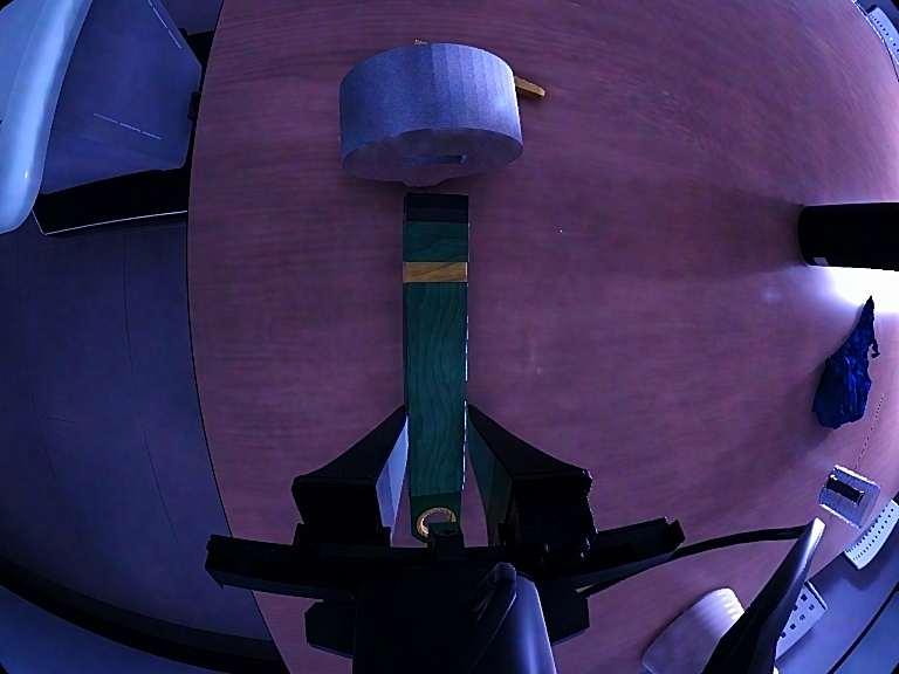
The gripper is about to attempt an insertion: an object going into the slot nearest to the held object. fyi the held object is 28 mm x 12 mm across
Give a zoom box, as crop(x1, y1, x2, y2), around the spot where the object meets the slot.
crop(240, 100, 610, 470)
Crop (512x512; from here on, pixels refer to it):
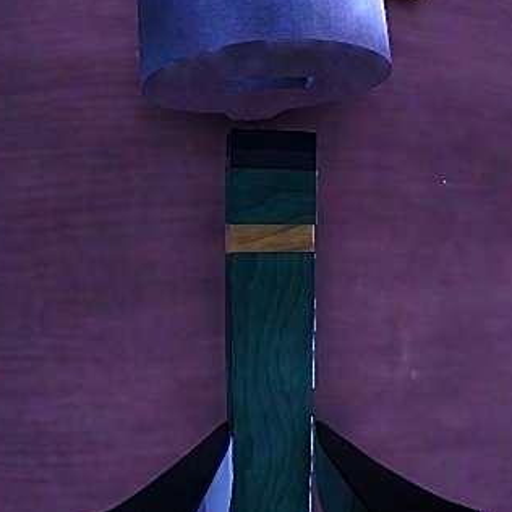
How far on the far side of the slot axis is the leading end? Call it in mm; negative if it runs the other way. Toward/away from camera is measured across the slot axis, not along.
1
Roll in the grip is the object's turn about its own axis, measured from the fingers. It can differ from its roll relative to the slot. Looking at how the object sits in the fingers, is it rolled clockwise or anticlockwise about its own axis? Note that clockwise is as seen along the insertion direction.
Clockwise
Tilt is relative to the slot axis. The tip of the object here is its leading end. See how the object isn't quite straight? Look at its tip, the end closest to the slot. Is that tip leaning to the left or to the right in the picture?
Right
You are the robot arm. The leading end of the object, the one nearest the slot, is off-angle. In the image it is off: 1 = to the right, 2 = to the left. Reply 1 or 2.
1
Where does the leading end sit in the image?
(270, 132)
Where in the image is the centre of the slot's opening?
(267, 84)
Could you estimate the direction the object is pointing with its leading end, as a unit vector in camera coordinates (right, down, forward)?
[0.01, -0.98, -0.19]
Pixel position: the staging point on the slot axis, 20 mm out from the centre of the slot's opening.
(272, 142)
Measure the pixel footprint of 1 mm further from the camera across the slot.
0.8
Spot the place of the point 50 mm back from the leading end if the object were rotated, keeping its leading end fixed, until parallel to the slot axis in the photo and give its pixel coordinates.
(284, 283)
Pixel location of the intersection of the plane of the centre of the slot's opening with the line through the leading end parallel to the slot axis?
(266, 84)
